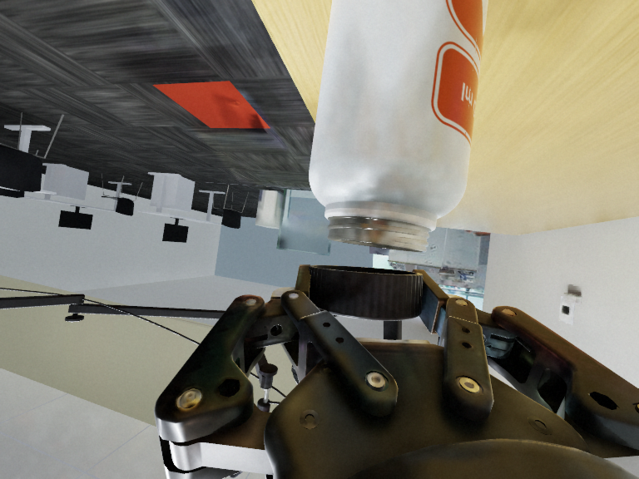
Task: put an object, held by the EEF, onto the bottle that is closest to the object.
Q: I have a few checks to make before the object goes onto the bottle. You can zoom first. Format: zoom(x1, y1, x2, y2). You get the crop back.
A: zoom(280, 170, 480, 370)
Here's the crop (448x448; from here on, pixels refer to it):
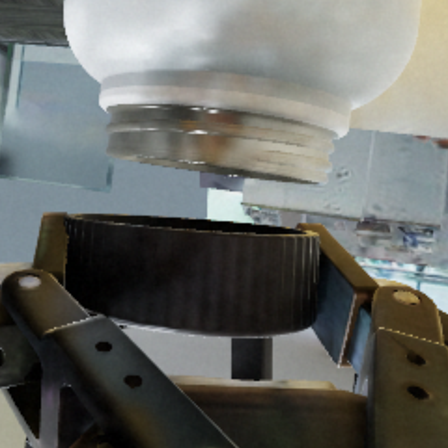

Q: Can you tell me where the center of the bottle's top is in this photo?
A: (211, 170)

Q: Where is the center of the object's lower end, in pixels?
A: (187, 222)

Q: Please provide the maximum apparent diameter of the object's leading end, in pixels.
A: 257 px

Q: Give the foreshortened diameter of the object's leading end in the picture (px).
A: 13 px

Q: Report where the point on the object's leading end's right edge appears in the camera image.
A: (318, 232)

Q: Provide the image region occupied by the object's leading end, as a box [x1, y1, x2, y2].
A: [64, 212, 320, 235]

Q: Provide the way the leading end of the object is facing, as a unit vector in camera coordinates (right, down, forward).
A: [0.07, -1.00, 0.05]

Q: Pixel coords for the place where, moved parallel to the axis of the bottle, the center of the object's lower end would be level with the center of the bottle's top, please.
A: (194, 168)

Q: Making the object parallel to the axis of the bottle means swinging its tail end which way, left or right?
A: Left

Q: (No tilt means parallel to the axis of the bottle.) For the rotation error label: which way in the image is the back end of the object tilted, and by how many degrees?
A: Right, 4°

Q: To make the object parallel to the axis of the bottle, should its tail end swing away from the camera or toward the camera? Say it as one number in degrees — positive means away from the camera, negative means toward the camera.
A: 1

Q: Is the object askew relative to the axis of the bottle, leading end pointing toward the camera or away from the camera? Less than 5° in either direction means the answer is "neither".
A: neither
